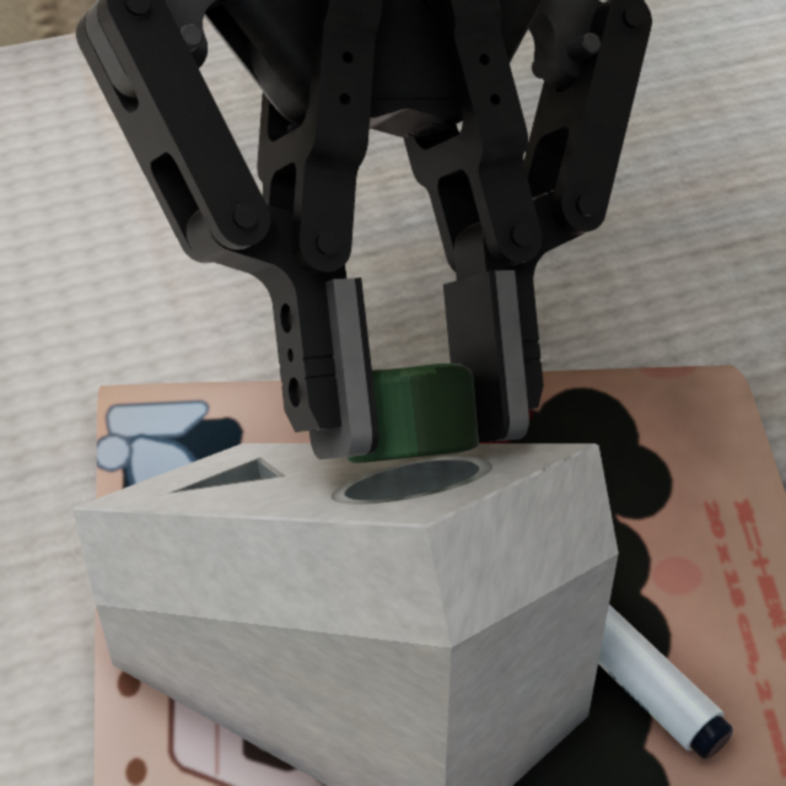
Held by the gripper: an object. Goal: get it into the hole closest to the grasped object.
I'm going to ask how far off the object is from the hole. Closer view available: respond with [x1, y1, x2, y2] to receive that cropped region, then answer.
[310, 310, 620, 620]
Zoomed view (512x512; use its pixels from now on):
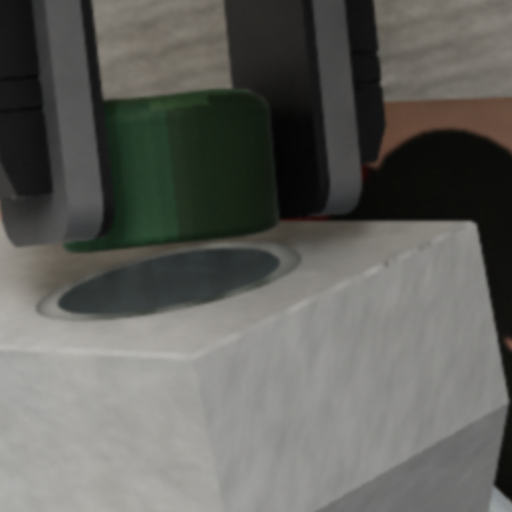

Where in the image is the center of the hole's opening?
x=169, y=280

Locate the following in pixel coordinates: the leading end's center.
x=173, y=242

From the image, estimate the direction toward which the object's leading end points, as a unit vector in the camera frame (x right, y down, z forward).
[0.10, 0.99, -0.02]

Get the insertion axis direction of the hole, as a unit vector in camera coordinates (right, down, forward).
[0.20, 0.97, 0.17]

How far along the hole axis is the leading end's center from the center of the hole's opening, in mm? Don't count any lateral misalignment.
5.1 mm

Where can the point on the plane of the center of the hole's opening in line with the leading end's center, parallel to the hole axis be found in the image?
x=180, y=278

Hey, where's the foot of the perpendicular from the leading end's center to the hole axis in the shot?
x=162, y=244

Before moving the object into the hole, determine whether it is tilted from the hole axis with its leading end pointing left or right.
Left

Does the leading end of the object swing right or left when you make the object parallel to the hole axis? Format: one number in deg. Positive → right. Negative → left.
5.5

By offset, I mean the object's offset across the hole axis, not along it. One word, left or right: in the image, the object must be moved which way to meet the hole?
left

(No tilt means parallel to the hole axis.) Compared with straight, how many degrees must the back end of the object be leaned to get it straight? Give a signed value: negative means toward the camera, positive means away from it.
-11.0°

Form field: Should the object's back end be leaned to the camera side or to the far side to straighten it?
The back end should be leaned 11.0° to the camera side.
